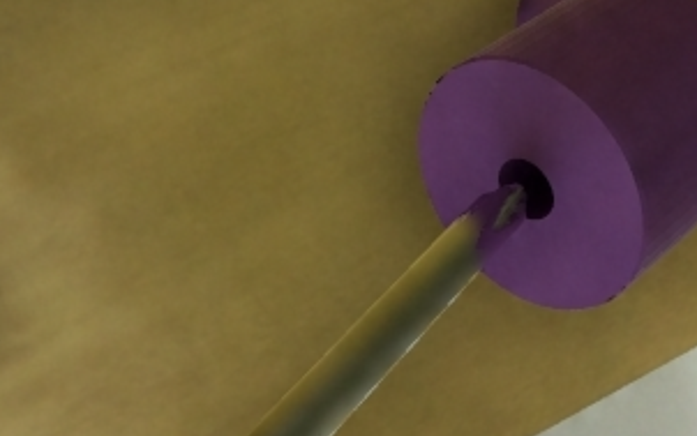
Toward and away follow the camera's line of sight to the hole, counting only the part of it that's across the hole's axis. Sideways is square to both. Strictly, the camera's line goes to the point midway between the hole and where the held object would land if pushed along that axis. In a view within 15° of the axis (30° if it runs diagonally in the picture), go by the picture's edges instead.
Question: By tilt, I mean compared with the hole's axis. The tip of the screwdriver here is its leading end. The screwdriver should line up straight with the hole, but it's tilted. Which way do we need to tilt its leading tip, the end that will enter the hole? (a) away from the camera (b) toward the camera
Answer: b
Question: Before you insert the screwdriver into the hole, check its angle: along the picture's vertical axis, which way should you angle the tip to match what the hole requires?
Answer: Down
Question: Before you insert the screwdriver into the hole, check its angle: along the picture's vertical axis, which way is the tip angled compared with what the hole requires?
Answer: Up
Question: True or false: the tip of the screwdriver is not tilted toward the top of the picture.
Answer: False
